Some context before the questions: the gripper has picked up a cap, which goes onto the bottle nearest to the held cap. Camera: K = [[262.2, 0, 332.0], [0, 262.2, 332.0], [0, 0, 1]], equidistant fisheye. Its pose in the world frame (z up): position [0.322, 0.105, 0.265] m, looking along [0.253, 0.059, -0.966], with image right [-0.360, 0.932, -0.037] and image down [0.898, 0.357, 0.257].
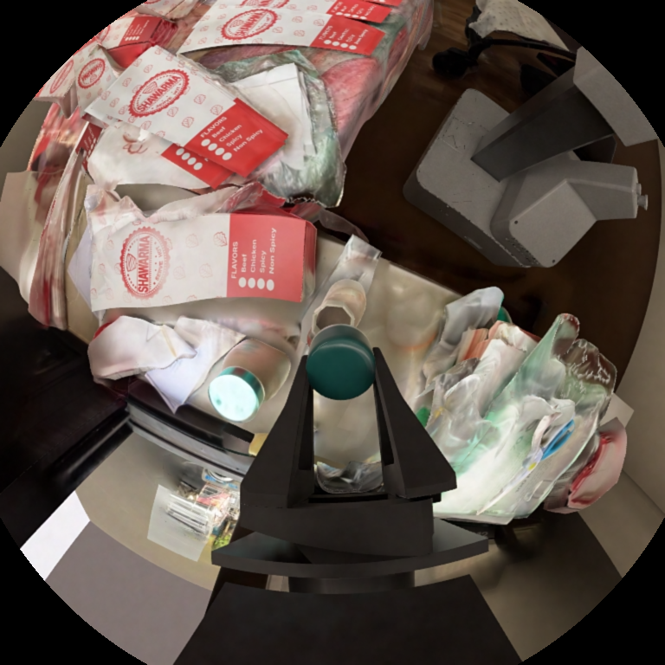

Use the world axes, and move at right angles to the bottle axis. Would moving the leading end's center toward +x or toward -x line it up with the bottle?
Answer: -x
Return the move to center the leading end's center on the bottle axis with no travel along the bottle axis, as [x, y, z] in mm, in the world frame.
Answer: [-6.8, -8.4, 0.0]
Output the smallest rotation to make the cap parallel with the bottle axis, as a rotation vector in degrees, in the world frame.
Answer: [4, -4, 0]
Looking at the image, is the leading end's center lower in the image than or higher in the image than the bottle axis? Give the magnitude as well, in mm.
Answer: lower, 9.4 mm
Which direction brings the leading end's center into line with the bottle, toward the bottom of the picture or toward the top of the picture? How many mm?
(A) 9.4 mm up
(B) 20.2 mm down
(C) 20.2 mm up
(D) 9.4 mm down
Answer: A
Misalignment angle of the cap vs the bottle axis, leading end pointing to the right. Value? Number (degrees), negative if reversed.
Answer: -1.9
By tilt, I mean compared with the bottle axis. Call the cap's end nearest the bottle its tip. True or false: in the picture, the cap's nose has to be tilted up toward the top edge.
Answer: False
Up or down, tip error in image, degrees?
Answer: Up 5.4°
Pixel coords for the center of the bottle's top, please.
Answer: (332, 325)
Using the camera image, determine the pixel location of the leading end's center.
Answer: (340, 353)
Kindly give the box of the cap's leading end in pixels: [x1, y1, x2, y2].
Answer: [309, 323, 371, 380]
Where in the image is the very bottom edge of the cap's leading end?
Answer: (340, 380)
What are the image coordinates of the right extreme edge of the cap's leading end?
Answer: (371, 353)
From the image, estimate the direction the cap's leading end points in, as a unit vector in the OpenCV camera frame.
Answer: [0.00, -0.35, 0.94]
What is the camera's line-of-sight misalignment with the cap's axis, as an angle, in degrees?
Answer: 25.0°
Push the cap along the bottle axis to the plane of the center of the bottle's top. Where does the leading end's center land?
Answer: (340, 338)
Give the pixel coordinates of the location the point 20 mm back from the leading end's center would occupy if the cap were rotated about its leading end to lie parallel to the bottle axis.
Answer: (340, 367)
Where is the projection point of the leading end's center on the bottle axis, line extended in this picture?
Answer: (330, 337)
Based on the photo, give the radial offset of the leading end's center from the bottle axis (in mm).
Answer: 10.8 mm
